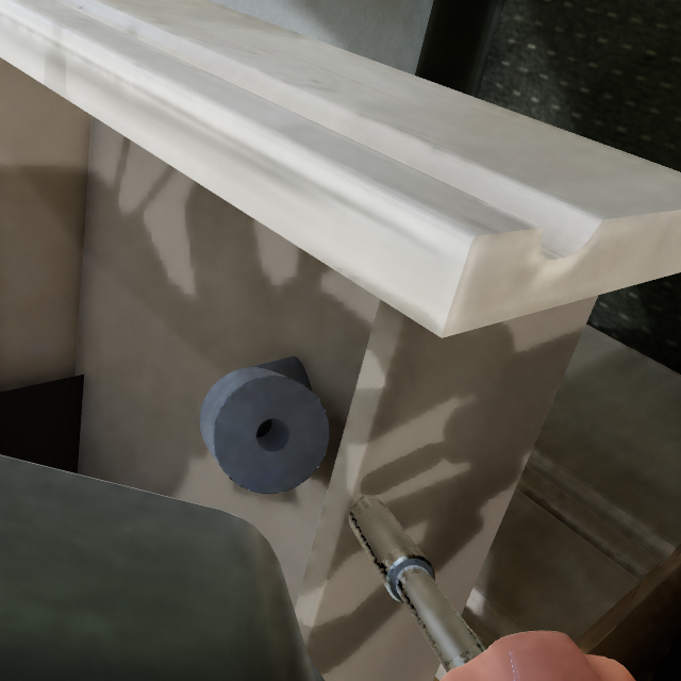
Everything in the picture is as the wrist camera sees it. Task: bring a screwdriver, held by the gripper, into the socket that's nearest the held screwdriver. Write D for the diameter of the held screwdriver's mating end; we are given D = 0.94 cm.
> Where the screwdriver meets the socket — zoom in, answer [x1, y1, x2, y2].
[250, 390, 470, 610]
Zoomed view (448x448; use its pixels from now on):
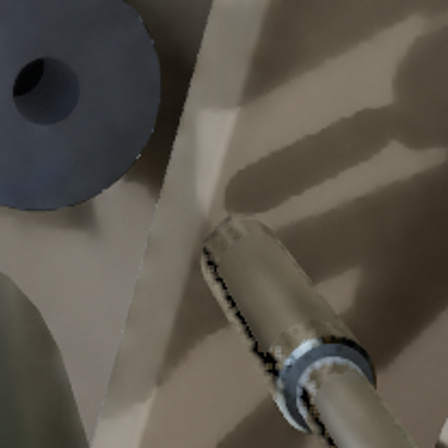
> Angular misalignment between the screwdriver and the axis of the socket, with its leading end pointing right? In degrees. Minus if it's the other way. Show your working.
Leading end at (219, 226)
50 mm back along its center line: (341, 407)
If it were straight, that would be at (401, 369)
The difference has a component of 58.3 px left
At about 10.47 px/mm, that's 58.3 / 10.47 = 5.6 mm
Its rear end leans asin(5.6 / 50) = 6° that way, so its leading end points right
Answer: 6
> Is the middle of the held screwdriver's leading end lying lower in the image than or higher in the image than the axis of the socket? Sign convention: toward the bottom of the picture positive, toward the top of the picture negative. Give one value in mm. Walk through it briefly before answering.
Leading end at (219, 226), socket at (46, 91)
Gap along the axis ≈ 100.3 mm
Pushed straight in, it lands at (45, 90)
Its miss has a component of 0.6 px toward the top of the picture
Scale that way ≈ 5.37 px/mm
Offset = 0.6 / 5.37 = 0.1 mm
Answer: -0.1
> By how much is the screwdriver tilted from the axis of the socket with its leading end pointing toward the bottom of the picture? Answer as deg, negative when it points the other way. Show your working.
Leading end at (219, 226)
50 mm back along its center line: (341, 407)
If it were straight, that would be at (401, 369)
The difference has a component of 33.0 px toward the bottom of the picture
At about 11.24 px/mm, that's 33.0 / 11.24 = 2.9 mm
Its rear end leans asin(2.9 / 50) = 3° that way, so its leading end points toward the top of the picture
Answer: -3
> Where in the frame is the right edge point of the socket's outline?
(79, 89)
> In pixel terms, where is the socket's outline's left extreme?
(12, 93)
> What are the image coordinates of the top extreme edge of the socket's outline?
(46, 57)
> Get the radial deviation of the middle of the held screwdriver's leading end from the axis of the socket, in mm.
0.2 mm
